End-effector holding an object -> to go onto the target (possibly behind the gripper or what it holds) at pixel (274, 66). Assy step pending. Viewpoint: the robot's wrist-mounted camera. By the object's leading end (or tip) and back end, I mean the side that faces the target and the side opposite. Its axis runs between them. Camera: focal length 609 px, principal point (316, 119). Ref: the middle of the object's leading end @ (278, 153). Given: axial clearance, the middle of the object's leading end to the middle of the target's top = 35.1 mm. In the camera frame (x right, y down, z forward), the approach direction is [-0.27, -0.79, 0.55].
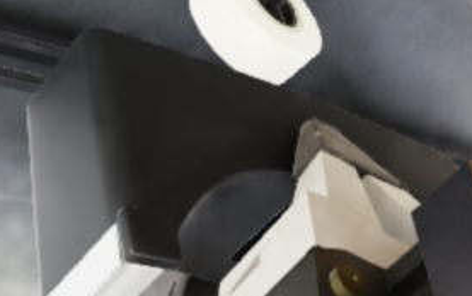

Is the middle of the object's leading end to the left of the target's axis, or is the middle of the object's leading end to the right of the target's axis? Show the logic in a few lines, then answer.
Leading end at (278, 153), target at (274, 66)
Gap along the axis ≈ 35.1 mm
Pushed straight on, it lands at (255, 73)
Its miss has a component of 20.0 px to the left
Scale that way ≈ 2.8 px/mm
Offset = 20.0 / 2.8 = 7.1 mm
Answer: Left

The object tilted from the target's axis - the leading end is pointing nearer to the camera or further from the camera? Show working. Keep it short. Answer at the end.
If it were straight, the object would be seen about 58° from end-on
It's seen about 51° from end-on
Its back end leans 58 - 51 = 7° nearer to the camera, so its leading end points further from the camera
Answer: Further

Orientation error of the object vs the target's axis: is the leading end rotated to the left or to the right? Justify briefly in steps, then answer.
Leading end at (278, 153)
10 mm back along its center line: (287, 176)
If it were straight, that would be at (285, 179)
The difference has a component of 2.4 px to the right
At about 3.18 px/mm, that's 2.4 / 3.18 = 0.8 mm
Its back end leans asin(0.8 / 10) = 5° that way, so its leading end points to the left
Answer: Left
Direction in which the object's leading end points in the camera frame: [-0.33, -0.69, 0.65]
